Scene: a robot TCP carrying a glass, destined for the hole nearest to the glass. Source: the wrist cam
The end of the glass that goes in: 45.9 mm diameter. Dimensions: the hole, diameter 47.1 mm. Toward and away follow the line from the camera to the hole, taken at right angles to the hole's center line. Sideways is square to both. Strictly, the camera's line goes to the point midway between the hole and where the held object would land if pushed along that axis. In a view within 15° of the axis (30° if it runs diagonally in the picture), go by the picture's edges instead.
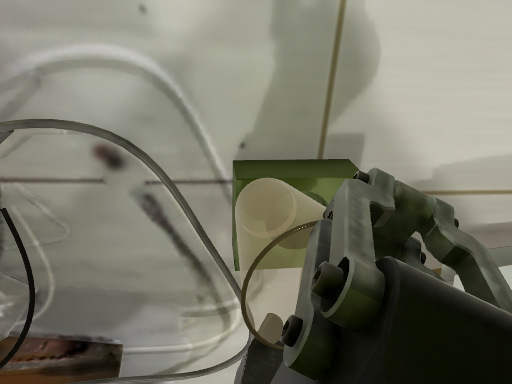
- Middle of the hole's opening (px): (298,221)
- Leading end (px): (264,205)
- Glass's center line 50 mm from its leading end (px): (287,242)
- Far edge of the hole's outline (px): (308,246)
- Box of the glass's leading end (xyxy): [235, 177, 293, 233]
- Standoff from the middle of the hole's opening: 5.3 mm
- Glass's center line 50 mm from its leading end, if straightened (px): (278,250)
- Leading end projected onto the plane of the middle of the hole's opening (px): (263,202)
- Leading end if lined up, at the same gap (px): (300,225)
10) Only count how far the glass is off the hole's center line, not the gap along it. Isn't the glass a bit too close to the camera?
Yes
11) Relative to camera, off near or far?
Near
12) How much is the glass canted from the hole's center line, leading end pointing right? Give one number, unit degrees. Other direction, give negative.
-7
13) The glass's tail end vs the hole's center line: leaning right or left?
Right
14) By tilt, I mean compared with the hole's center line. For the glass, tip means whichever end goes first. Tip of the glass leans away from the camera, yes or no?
Yes
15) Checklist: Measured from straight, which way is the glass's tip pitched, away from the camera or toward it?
The tip is pitched 3° away from the camera.
